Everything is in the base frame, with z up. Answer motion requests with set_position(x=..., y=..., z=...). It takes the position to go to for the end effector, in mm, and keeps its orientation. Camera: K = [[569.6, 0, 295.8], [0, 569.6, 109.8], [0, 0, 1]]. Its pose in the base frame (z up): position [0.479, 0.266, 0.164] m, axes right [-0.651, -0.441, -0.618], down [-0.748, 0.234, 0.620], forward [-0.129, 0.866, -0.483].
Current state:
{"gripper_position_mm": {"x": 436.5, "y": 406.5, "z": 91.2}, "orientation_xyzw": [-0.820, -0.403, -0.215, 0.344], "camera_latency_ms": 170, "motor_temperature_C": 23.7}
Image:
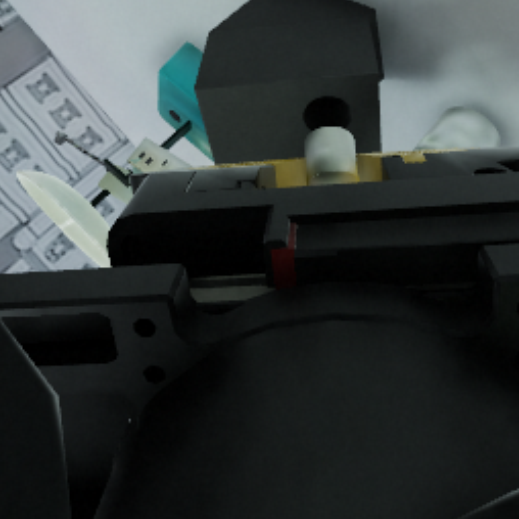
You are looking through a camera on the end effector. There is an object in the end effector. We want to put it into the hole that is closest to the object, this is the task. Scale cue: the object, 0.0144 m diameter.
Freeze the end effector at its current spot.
set_position(x=436.5, y=406.5, z=91.2)
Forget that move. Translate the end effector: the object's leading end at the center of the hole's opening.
set_position(x=440.0, y=414.9, z=81.2)
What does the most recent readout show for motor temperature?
23.7 C
